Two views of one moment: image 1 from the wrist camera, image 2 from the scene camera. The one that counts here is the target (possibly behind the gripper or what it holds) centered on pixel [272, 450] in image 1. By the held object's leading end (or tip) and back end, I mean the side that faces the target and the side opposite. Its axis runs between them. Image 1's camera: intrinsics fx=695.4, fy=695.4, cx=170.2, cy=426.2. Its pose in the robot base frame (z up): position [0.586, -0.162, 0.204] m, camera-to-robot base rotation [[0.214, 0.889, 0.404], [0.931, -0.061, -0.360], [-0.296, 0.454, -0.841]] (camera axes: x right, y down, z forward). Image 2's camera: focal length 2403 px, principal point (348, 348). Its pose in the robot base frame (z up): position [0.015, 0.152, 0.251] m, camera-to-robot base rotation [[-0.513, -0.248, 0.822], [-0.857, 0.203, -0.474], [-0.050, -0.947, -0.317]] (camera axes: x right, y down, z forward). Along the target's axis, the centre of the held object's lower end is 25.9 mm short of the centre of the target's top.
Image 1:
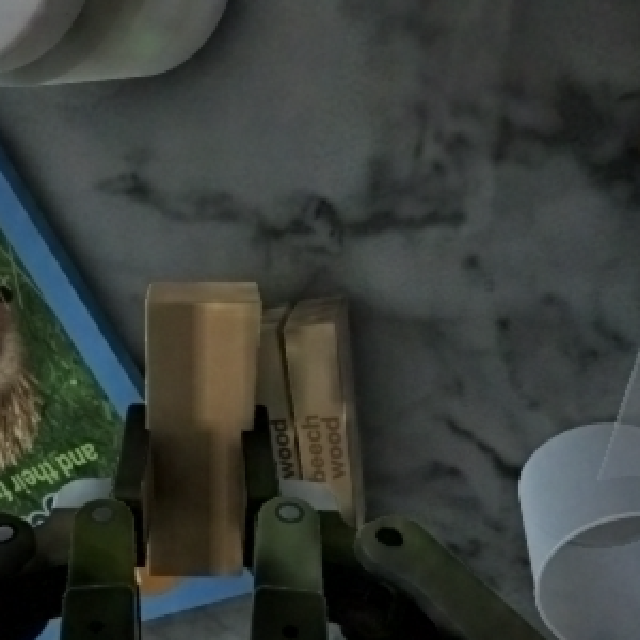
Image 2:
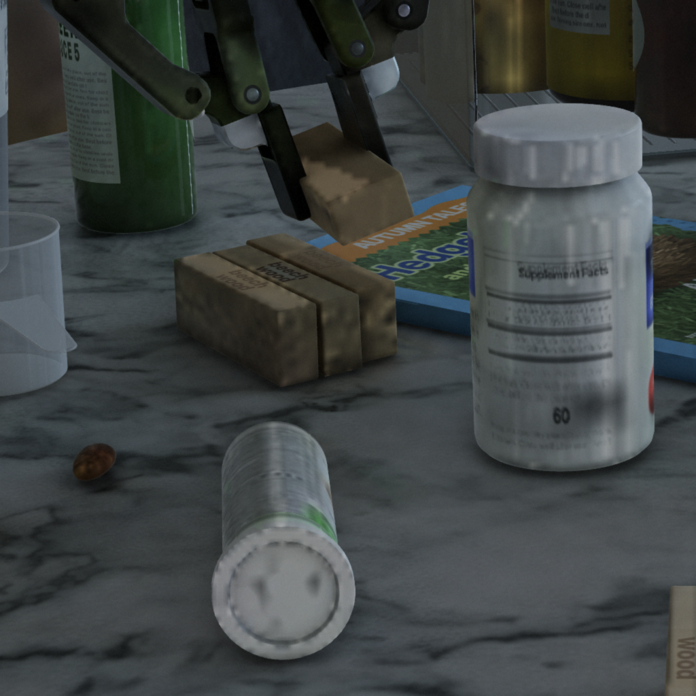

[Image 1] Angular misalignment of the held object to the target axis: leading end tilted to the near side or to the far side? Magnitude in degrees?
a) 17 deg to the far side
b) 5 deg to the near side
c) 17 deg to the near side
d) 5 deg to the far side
d
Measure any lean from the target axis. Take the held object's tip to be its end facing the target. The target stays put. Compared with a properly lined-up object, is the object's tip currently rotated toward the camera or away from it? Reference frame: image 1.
The tip is rotated 5° away from the camera.
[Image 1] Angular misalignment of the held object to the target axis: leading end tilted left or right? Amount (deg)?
14 deg left
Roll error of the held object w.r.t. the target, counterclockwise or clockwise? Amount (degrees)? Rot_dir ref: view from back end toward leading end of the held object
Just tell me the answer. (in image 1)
13 deg clockwise
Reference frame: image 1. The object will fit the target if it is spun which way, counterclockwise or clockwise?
counterclockwise
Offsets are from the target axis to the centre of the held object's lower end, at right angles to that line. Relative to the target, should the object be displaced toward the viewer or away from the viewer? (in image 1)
Away from the viewer
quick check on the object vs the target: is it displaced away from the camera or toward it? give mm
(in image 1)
toward the camera, 13.5 mm
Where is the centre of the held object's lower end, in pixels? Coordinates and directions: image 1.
(198, 424)
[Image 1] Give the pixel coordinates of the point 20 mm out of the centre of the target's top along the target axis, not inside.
(259, 486)
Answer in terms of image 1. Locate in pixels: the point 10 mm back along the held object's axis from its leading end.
(198, 443)
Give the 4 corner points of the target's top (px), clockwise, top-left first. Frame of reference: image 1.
(225, 335), (278, 329), (314, 553), (267, 553)
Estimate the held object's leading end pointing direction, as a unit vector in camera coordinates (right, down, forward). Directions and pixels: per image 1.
[0.04, -0.47, 0.88]
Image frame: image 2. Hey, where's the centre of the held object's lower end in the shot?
(342, 203)
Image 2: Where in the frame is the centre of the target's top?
(282, 271)
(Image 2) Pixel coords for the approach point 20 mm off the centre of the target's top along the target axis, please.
(278, 213)
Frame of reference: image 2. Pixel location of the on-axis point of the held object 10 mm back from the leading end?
(333, 175)
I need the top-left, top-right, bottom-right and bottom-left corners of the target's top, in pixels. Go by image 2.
(209, 251), (248, 243), (360, 293), (319, 302)
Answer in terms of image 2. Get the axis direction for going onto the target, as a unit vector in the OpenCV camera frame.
[0.05, 0.95, 0.32]
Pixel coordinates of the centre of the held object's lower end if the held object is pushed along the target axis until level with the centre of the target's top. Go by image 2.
(346, 281)
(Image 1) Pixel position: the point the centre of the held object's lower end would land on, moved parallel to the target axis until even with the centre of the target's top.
(222, 383)
